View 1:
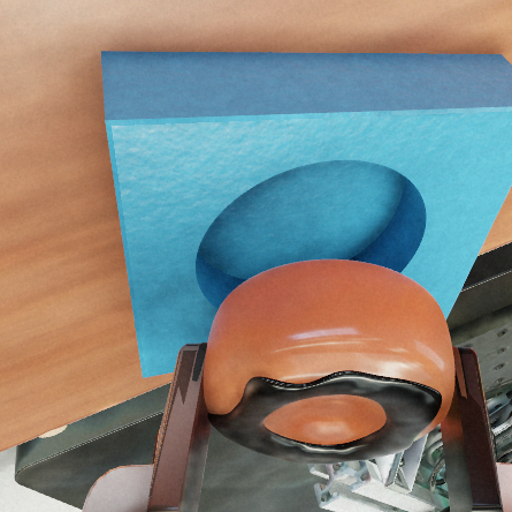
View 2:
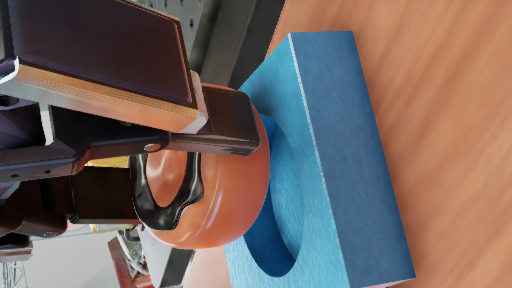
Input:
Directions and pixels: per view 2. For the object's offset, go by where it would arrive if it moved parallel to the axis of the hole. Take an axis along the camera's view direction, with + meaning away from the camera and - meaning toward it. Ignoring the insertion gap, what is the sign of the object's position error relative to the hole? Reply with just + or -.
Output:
+

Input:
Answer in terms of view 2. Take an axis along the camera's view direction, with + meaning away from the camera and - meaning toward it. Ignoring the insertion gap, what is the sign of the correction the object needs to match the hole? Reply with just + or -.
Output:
-

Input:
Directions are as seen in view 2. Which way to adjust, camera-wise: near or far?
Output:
Near.

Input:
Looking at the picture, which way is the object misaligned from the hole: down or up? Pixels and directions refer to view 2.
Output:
Up

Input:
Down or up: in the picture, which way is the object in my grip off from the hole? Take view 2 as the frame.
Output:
up

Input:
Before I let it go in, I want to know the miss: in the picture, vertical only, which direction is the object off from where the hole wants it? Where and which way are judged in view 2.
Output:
Up

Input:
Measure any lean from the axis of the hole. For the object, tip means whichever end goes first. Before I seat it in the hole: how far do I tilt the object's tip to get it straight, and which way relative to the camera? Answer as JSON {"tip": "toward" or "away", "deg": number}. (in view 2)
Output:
{"tip": "toward", "deg": 17}

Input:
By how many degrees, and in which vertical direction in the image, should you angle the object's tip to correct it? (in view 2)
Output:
6° up

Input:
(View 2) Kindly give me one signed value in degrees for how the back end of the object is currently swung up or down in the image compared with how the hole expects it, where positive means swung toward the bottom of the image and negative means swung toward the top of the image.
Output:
-6°
